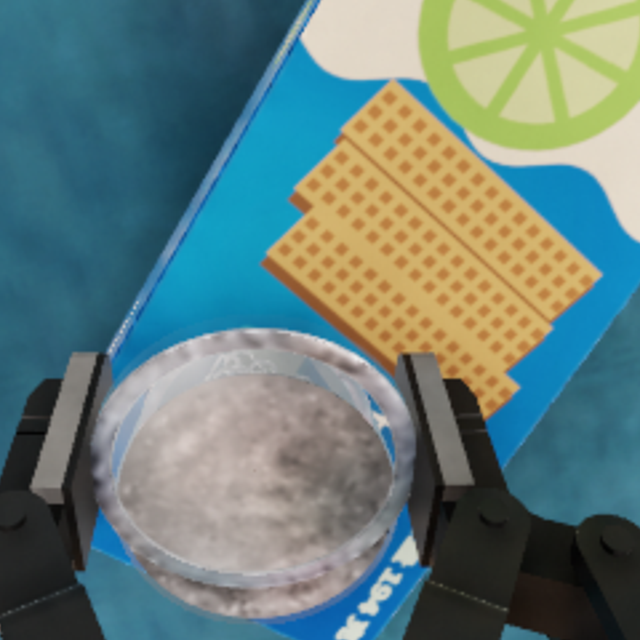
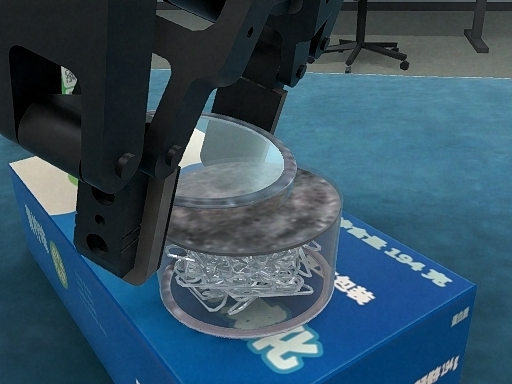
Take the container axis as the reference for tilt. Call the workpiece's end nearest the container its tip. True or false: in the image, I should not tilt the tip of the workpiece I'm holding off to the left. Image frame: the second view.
True
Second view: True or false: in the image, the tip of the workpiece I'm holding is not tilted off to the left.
False
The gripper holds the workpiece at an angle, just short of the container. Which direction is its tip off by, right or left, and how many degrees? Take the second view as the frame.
Left, 10 degrees
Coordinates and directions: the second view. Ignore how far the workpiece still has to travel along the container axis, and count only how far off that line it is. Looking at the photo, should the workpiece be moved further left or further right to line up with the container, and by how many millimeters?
Further right, 14.3 mm
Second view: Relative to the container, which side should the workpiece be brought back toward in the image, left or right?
Right
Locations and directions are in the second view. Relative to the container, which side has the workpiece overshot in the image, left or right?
Left
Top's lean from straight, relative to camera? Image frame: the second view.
4° toward the camera.
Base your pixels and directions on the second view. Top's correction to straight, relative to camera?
4° away from the camera.
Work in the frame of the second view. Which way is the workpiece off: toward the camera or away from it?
Away from the camera, 7.5 mm.
